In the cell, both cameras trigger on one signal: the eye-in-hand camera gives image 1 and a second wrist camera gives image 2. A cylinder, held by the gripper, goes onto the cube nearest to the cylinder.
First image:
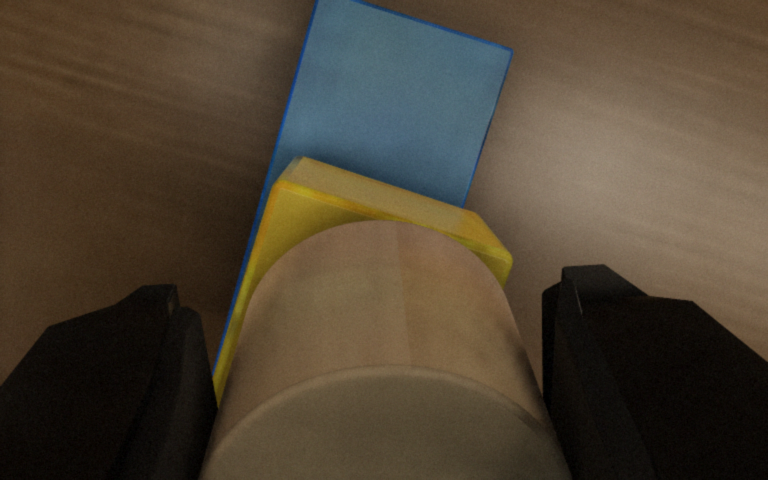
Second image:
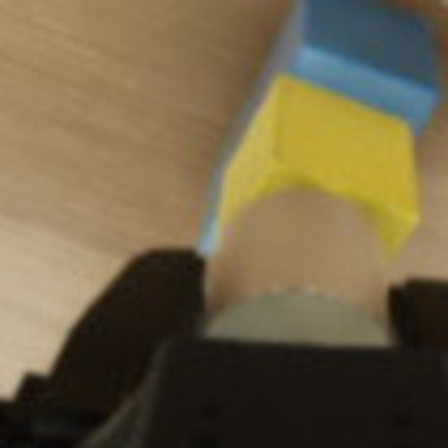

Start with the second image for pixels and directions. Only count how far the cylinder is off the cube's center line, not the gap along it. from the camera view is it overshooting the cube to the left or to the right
to the left

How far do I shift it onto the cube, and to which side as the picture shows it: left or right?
2.4 mm to the right

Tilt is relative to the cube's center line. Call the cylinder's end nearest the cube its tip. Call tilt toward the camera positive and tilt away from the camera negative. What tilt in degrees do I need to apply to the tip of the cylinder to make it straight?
+10°
